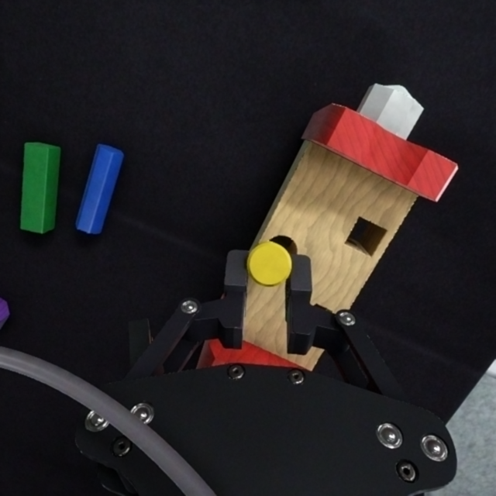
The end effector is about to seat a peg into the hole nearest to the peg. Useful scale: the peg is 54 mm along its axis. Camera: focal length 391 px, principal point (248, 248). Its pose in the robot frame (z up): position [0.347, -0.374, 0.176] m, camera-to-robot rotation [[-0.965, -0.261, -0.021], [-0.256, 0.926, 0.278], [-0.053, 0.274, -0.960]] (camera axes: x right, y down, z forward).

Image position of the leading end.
(267, 257)
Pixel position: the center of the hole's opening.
(280, 251)
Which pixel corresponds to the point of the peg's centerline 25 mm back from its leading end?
(267, 260)
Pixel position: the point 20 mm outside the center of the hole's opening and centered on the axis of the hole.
(282, 263)
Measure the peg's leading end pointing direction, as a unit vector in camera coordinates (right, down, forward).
[0.03, -0.03, 1.00]
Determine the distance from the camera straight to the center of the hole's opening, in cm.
19.8 cm
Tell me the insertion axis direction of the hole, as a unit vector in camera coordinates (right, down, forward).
[0.05, -0.27, 0.96]
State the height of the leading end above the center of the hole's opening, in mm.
7.8
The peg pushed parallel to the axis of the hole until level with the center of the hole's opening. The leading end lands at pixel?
(267, 252)
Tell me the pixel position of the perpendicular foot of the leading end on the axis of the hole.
(281, 255)
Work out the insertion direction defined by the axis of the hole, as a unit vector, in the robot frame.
[0.00, 0.00, -1.00]
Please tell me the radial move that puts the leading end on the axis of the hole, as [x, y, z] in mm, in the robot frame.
[-6.5, -2.5, 0.0]
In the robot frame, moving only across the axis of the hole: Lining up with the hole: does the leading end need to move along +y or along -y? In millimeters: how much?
2.5 mm -y
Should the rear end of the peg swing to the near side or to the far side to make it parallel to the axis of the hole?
Far side
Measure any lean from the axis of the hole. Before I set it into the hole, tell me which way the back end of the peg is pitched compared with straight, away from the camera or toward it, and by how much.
Toward the camera by 14°
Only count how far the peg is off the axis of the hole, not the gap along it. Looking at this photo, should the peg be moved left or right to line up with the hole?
It should be moved right.
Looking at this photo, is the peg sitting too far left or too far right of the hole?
It's sitting too far left.
